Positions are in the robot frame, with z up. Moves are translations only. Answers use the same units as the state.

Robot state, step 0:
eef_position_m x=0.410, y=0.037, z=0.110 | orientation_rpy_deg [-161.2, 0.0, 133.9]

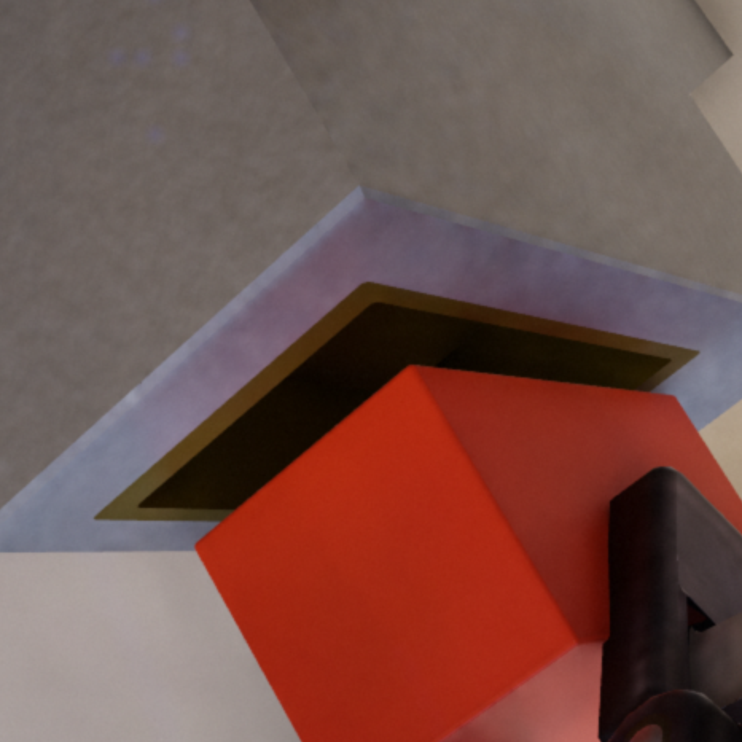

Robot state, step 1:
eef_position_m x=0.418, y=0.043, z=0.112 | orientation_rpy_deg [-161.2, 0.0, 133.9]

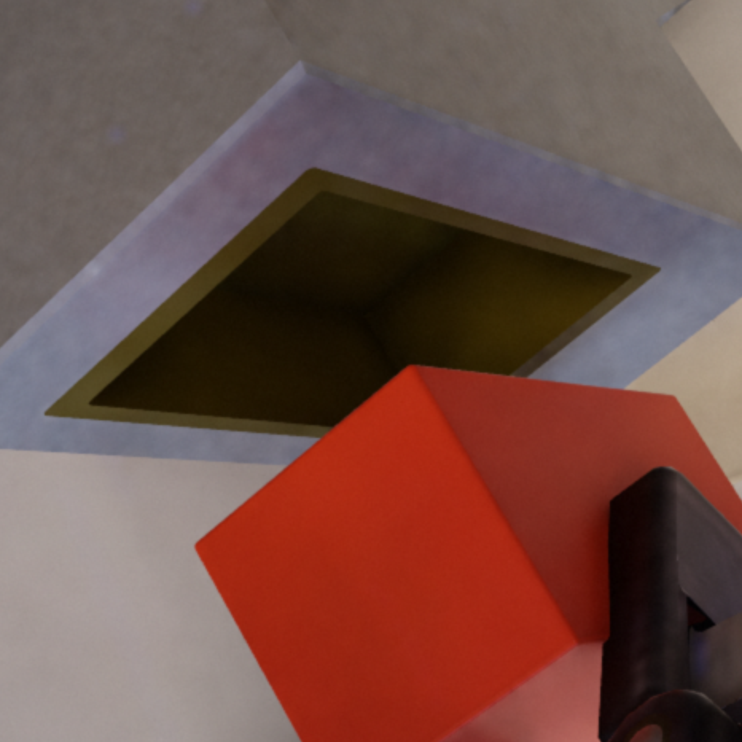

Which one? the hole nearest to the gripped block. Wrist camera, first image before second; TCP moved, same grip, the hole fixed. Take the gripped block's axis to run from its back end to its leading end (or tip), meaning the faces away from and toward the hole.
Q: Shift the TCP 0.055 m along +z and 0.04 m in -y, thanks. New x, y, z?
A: x=0.418, y=0.003, z=0.167

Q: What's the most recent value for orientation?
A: [-161.2, 0.0, 133.9]

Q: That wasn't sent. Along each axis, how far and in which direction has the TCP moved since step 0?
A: x=0.008, y=0.006, z=0.002
